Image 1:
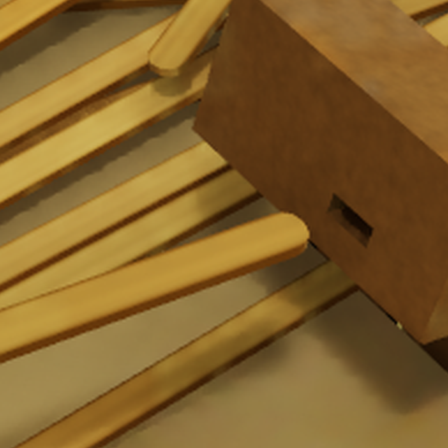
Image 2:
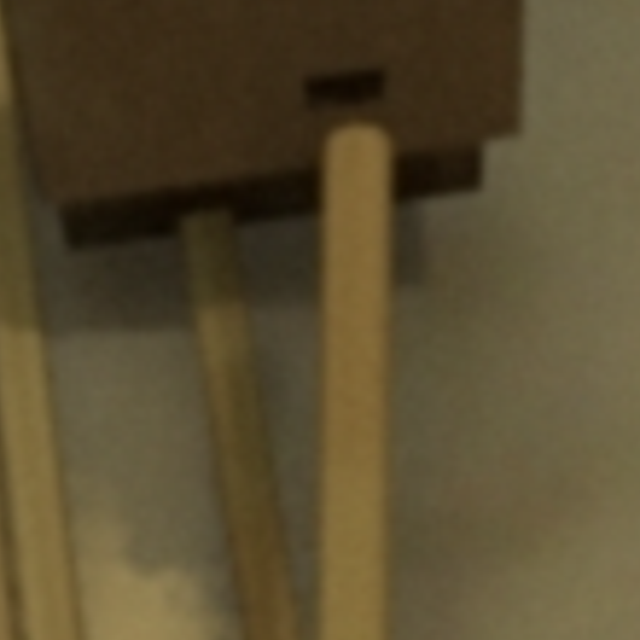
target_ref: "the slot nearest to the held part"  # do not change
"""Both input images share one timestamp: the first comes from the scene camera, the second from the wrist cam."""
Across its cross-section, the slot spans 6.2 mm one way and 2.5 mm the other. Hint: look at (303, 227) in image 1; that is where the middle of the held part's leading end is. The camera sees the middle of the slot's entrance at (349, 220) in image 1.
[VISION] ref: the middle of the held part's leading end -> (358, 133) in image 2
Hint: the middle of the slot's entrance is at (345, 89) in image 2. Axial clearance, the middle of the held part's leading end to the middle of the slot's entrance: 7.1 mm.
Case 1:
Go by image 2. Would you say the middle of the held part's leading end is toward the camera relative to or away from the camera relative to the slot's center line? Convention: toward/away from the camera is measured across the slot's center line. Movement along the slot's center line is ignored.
toward
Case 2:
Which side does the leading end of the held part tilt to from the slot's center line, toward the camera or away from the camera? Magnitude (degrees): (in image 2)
12.8 deg toward
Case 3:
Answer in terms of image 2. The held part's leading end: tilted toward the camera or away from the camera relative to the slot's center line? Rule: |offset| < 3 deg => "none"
toward
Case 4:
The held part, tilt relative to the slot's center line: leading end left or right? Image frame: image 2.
right
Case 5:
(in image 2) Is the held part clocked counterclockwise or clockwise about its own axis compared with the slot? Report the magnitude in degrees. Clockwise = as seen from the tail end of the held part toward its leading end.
1.7 deg clockwise
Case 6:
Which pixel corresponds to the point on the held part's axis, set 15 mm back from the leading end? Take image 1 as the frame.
(170, 275)
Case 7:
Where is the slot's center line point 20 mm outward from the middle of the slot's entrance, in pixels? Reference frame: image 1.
(201, 264)
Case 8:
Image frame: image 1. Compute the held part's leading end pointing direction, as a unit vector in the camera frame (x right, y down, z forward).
[0.84, -0.33, 0.42]
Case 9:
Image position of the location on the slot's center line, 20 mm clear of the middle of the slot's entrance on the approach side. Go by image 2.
(379, 259)
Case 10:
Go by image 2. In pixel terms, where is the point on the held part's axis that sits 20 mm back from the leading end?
(355, 370)
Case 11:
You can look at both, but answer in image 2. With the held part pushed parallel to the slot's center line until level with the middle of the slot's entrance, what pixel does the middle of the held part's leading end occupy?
(346, 74)
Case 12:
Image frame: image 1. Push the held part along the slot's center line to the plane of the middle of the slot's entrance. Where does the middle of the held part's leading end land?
(354, 213)
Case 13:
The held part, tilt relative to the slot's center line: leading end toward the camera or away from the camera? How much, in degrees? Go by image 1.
15.9 deg toward
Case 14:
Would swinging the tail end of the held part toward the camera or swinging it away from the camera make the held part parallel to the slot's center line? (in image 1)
toward
